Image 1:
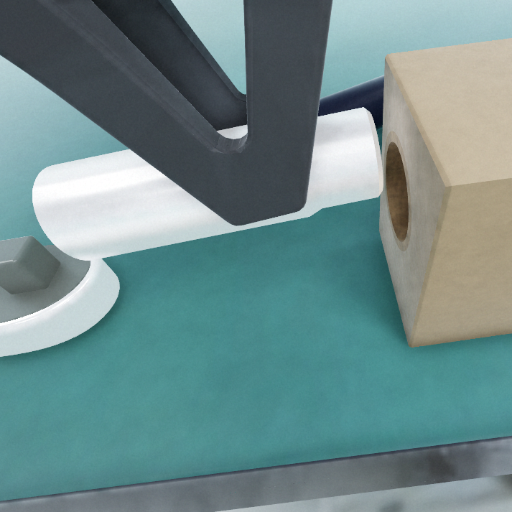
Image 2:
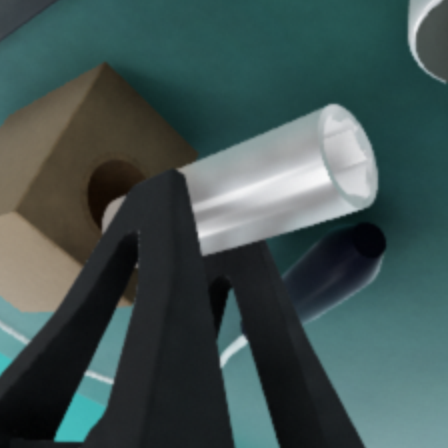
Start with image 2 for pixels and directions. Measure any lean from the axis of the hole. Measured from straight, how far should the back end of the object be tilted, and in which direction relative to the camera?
2.2°, toward the camera
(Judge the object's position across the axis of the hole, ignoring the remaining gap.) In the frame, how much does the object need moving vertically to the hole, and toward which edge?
8 mm, toward the top edge
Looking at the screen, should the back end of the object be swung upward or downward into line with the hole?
downward
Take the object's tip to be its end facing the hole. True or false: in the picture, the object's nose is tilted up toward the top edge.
False
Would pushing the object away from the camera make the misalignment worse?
No
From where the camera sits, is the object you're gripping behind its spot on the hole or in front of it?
In front
